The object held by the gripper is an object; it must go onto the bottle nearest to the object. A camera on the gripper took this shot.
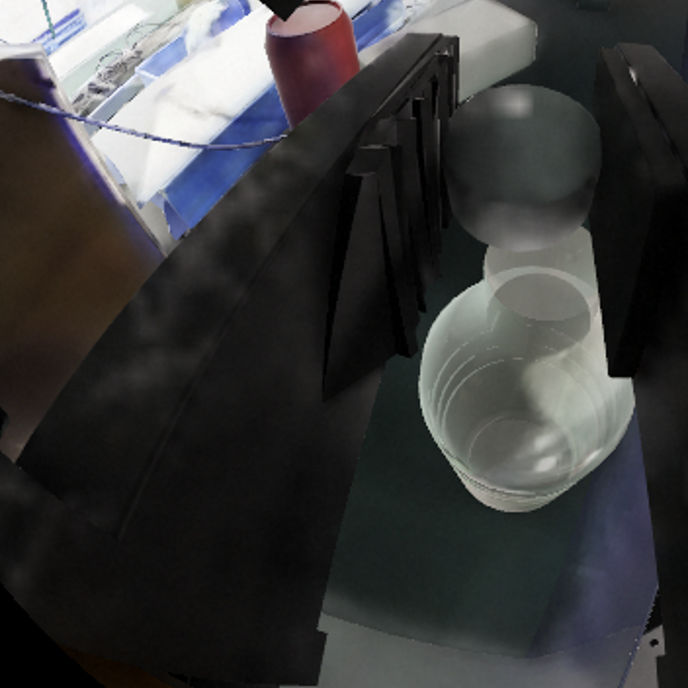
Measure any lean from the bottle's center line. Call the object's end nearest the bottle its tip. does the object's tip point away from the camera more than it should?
yes
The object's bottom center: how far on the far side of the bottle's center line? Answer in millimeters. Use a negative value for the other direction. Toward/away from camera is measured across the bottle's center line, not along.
9.1
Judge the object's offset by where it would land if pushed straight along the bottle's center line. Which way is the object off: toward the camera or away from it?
Away from the camera, 9.1 mm.
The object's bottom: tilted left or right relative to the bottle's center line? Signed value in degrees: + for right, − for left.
0
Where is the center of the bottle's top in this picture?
[547, 264]
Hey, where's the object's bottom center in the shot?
[520, 189]
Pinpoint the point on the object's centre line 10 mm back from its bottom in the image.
[521, 153]
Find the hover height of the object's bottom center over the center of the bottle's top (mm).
8.6
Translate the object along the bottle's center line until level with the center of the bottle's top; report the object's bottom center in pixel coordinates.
[518, 220]
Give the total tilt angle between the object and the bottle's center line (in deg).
7
